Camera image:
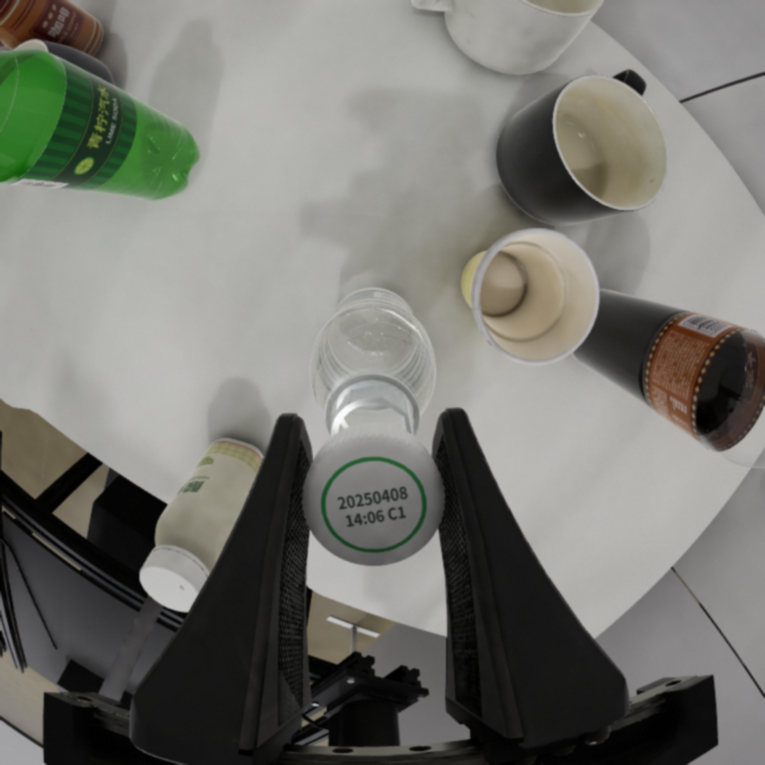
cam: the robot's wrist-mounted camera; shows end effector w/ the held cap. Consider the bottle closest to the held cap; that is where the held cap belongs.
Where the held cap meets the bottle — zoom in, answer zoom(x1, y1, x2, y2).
zoom(260, 340, 510, 590)
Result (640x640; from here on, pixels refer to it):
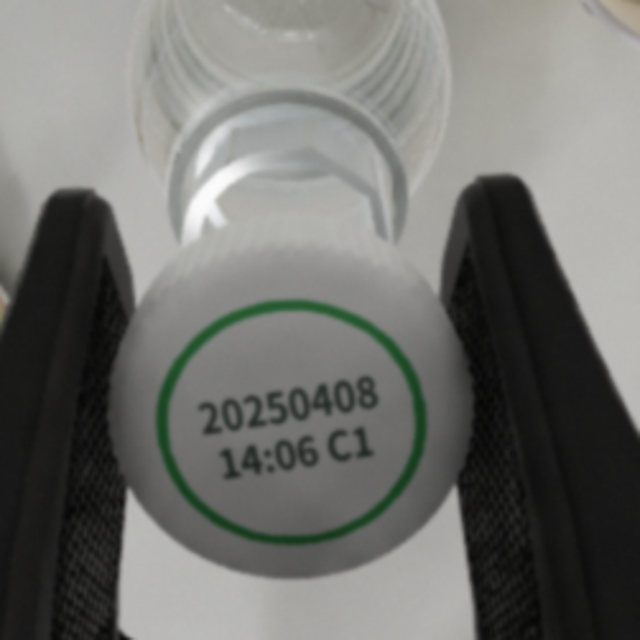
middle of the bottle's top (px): (287, 248)
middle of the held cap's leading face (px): (289, 370)
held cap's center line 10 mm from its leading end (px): (291, 409)
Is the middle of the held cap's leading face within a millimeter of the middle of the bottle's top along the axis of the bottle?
no
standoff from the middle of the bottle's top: 2.70 cm
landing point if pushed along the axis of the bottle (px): (289, 244)
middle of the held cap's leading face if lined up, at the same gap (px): (288, 374)
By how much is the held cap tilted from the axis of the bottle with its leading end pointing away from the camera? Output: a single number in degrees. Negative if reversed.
13.9
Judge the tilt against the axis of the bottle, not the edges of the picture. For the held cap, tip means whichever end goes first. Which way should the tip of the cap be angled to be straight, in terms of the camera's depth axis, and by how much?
Toward the camera, 13.9°
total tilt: 13.9 degrees
